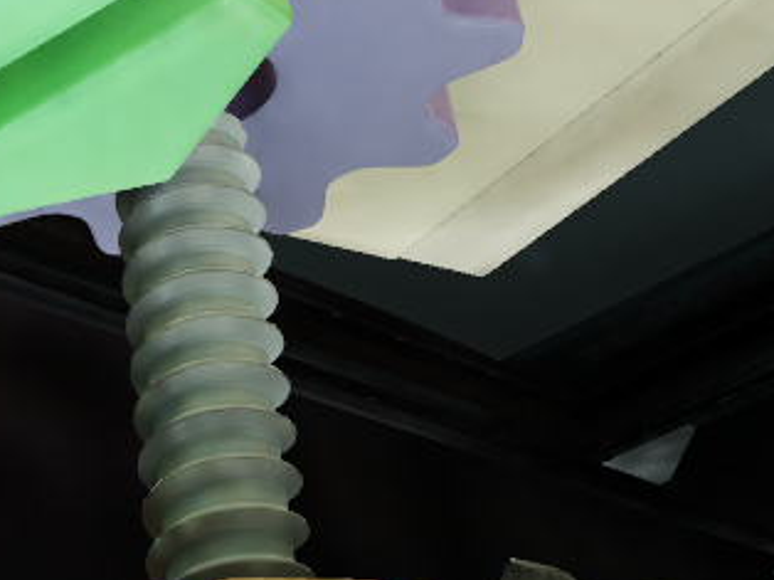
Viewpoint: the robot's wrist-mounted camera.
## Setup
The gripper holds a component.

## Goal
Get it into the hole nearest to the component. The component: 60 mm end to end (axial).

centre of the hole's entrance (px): (195,90)
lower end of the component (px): (178,141)
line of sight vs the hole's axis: 56°
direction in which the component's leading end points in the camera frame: [-0.06, -0.84, 0.54]
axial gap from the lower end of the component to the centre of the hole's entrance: 4.9 mm
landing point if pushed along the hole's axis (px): (171,92)
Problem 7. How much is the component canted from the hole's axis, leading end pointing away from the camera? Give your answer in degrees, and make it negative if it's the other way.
5
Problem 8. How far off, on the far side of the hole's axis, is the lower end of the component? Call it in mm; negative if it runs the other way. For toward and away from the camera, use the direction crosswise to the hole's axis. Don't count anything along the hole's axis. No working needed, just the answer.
-0.3
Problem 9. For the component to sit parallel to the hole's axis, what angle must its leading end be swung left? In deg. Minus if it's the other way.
2
